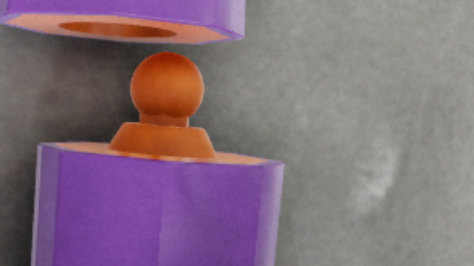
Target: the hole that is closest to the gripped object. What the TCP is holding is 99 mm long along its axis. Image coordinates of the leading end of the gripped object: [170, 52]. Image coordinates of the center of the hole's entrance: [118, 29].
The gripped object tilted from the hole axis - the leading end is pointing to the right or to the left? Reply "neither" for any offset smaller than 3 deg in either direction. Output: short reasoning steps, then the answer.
Leading end at [170, 52]
20 mm back along its center line: [159, 186]
If it were straight, that would be at [160, 186]
The difference has a component of 1.2 px to the left
At about 6.74 px/mm, that's 1.2 / 6.74 = 0.2 mm
Its rear end leans asin(0.2 / 20) = 1° that way, so its leading end points to the right
Answer: neither
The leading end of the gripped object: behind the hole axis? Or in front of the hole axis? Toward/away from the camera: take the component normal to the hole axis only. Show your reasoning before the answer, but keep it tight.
Leading end at [170, 52], hole at [118, 29]
Gap along the axis ≈ 2.4 mm
Pushed straight in, it lands at [171, 36]
Its miss has a component of 2.6 px away from the viewer
Scale that way ≈ 0.64 px/mm
Offset = 2.6 / 0.64 = 4.1 mm
Answer: behind
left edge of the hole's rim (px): [59, 25]
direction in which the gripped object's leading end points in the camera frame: [0.08, -0.99, 0.08]
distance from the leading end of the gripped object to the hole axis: 8.9 mm
